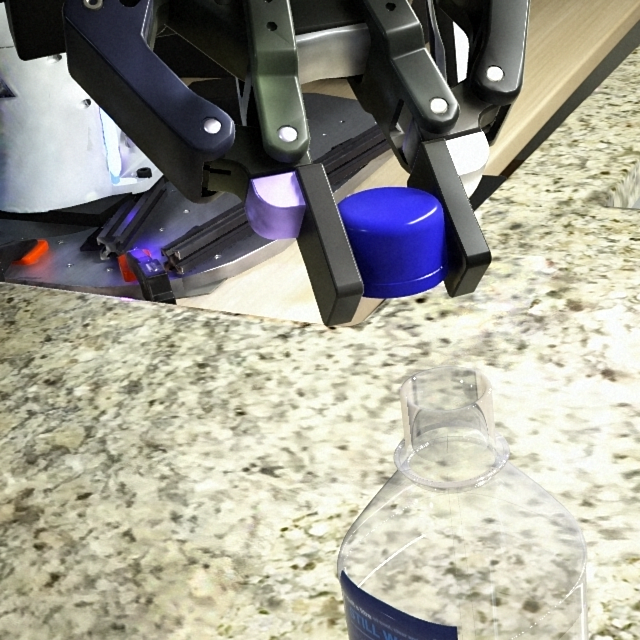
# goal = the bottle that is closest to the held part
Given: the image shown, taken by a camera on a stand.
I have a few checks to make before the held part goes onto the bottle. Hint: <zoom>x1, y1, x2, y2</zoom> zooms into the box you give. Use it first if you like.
<zoom>260, 190, 570, 500</zoom>
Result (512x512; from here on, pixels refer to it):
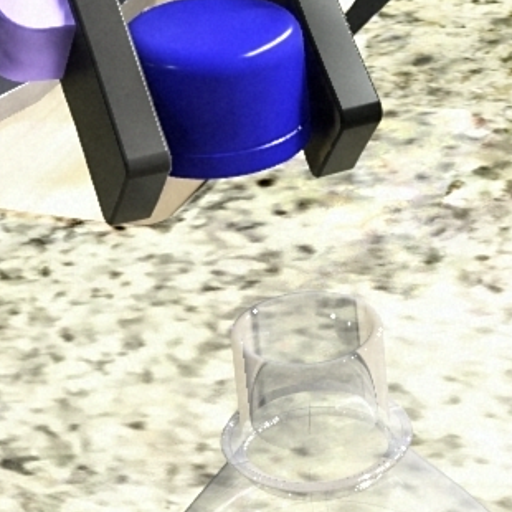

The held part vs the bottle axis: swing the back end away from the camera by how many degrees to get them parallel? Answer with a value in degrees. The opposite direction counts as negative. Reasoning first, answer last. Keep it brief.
If it were straight, the held part would be seen about 65° from end-on
It's seen about 65° from end-on
Its back end leans 65 - 65 = 0°
Answer: 0

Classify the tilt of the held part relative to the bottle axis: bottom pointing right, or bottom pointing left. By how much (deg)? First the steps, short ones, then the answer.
Bottom at (216, 138)
10 mm back along its center line: (212, 80)
If it were straight, that would be at (210, 81)
The difference has a component of 1.9 px right
At about 6.41 px/mm, that's 1.9 / 6.41 = 0.3 mm
Its back end leans asin(0.3 / 10) = 2° that way, so its bottom points left
Answer: left, 2°
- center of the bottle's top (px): (306, 328)
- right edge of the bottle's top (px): (383, 321)
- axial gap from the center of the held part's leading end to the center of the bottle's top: 35.6 mm
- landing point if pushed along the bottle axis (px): (237, 331)
